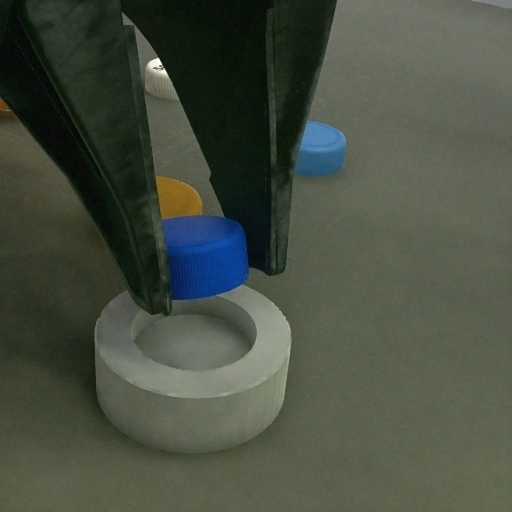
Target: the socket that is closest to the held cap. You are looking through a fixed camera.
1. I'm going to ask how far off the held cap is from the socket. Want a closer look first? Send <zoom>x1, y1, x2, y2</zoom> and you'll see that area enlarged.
<zoom>50, 180, 330, 460</zoom>
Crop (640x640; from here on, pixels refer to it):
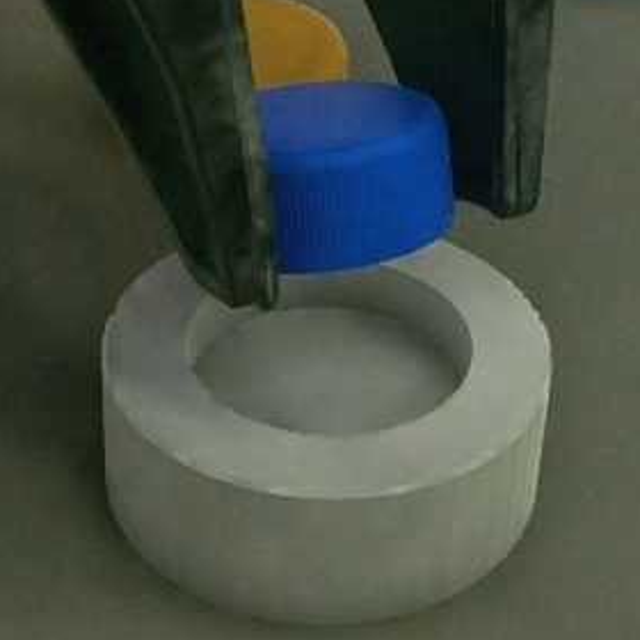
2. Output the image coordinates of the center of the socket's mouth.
[329, 340]
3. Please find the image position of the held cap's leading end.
[323, 223]
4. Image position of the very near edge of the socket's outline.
[325, 435]
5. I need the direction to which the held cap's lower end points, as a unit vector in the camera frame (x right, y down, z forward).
[0.06, 0.94, 0.33]
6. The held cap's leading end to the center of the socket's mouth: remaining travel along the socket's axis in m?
0.0158 m
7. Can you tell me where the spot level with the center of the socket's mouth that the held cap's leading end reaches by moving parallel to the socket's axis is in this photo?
[318, 329]
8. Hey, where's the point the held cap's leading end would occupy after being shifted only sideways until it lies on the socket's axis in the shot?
[335, 234]
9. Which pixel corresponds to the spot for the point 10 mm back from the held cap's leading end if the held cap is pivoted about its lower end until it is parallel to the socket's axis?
[326, 151]
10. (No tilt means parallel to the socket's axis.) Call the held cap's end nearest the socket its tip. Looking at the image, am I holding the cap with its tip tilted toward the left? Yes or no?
No
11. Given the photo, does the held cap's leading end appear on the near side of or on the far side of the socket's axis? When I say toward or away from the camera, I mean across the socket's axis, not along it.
Far side
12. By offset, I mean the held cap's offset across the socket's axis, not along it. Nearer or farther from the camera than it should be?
farther
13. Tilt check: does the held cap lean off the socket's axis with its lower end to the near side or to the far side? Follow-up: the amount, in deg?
Near side, 14°
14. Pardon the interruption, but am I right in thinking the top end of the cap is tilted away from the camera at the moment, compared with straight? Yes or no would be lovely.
Yes
